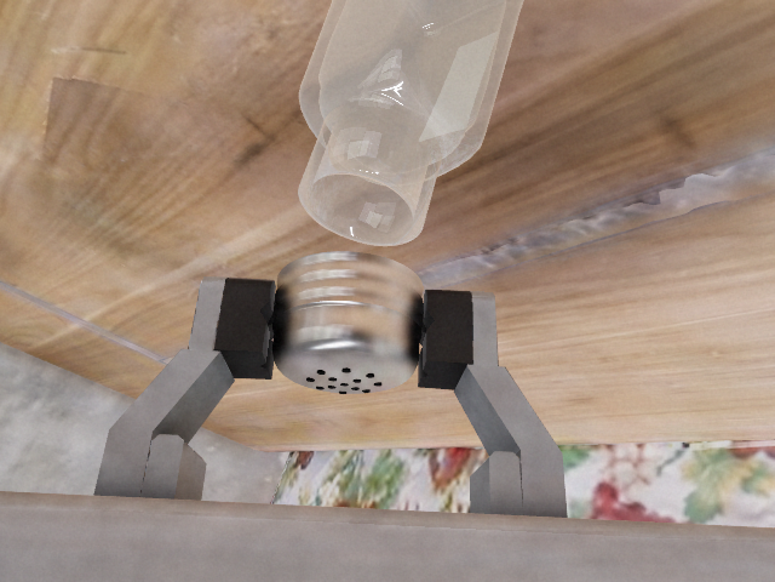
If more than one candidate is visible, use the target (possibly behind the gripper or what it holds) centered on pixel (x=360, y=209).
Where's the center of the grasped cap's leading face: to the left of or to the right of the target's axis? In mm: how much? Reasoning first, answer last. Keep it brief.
Leading end at (350, 288), target at (360, 209)
Gap along the axis ≈ 18.6 mm
Pushed straight on, it lands at (371, 221)
Its miss has a component of 13.7 px right
Scale that way ≈ 4.27 px/mm
Offset = 13.7 / 4.27 = 3.2 mm
Final answer: right, 3.2 mm
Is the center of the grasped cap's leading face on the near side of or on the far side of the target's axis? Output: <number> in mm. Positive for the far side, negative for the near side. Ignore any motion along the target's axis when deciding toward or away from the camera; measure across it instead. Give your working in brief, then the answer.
Leading end at (350, 288), target at (360, 209)
Gap along the axis ≈ 18.6 mm
Pushed straight on, it lands at (371, 221)
Its miss has a component of 7.6 px to the far side
Scale that way ≈ 2.32 px/mm
Offset = 7.6 / 2.32 = 3.3 mm
Final answer: +3.3
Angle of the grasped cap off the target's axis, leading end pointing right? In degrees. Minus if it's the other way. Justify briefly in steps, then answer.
Leading end at (350, 288)
20 mm back along its center line: (344, 373)
If it were straight, that would be at (324, 370)
The difference has a component of 20.3 px right
At about 4.77 px/mm, that's 20.3 / 4.77 = 4.3 mm
Its tail end leans asin(4.3 / 20) = 12° that way, so its leading end points left
Final answer: -12
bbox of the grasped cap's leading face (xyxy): [277, 251, 423, 318]
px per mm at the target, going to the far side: 2.4
